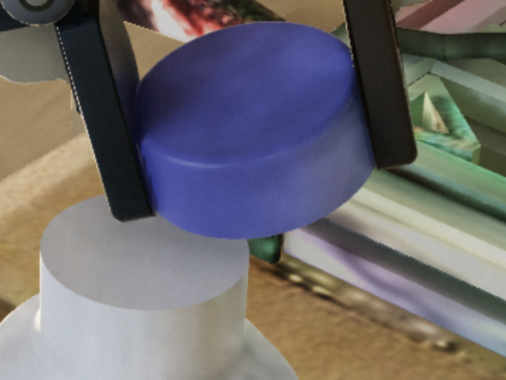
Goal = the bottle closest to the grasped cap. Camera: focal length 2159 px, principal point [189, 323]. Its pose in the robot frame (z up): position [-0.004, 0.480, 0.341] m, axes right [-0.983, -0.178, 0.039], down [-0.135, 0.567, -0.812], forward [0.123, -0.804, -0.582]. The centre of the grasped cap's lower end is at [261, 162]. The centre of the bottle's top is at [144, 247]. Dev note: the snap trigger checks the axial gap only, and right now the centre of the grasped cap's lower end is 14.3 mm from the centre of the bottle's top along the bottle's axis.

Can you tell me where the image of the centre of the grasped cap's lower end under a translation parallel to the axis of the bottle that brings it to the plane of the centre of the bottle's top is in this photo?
[256, 234]
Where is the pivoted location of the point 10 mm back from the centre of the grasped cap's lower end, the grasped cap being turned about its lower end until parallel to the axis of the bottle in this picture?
[265, 109]
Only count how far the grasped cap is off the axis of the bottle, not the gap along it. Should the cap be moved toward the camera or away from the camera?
toward the camera
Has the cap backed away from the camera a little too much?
Yes
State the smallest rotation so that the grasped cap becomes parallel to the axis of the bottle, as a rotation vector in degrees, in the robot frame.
[8, -14, 0]
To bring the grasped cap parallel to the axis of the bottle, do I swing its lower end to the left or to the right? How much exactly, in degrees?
14.7° left
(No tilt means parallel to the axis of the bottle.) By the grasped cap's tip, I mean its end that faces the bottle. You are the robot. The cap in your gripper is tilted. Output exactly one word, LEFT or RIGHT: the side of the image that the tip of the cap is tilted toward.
RIGHT
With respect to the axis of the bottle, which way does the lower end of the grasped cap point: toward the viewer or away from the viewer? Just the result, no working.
away
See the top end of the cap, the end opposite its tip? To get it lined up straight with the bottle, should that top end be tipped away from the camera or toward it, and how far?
Away from the camera, 6.5 degrees.
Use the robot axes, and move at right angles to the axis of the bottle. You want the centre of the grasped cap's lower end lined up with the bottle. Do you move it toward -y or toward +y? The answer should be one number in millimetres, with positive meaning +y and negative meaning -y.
+8.3
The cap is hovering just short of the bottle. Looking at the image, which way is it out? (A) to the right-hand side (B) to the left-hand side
A
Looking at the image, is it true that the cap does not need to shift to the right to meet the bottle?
Yes
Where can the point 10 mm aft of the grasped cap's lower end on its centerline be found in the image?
[249, 114]
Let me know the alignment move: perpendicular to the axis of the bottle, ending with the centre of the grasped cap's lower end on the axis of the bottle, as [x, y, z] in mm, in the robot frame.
[17.6, 8.3, 0.0]
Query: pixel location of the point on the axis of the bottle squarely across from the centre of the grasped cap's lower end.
[147, 174]
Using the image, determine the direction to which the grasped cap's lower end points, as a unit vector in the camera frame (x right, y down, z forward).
[0.22, 0.73, 0.65]
